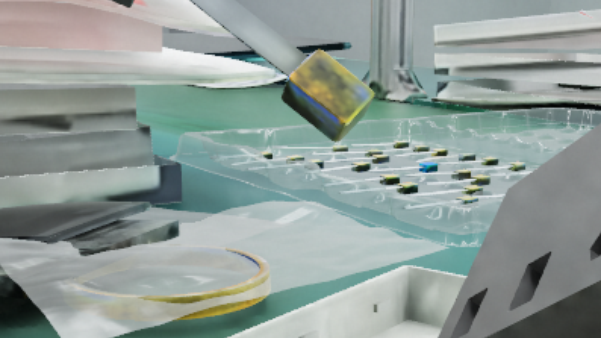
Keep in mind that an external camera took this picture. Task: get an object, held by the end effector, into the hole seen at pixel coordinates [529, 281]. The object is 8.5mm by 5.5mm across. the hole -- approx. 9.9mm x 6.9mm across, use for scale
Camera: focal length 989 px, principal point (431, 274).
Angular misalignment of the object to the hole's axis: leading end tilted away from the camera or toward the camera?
Toward

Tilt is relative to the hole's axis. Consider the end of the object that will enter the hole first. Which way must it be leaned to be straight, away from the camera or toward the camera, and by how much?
Away from the camera, 13.5°
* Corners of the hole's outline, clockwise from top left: (527, 264), (552, 250), (531, 300), (506, 312)
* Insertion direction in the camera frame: [0.79, 0.56, 0.25]
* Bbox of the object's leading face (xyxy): [336, 93, 377, 144]
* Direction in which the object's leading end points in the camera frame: [0.78, 0.63, 0.02]
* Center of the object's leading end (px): (357, 118)
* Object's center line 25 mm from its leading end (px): (230, 16)

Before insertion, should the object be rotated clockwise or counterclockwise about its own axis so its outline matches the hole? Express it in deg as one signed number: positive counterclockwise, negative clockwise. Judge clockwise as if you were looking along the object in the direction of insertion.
0.6
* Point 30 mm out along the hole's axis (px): (374, 168)

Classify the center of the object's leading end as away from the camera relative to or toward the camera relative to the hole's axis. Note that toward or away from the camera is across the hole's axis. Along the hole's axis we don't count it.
Away
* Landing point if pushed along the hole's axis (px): (532, 249)

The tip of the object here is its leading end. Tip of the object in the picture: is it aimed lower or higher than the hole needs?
lower

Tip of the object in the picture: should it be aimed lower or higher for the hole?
higher
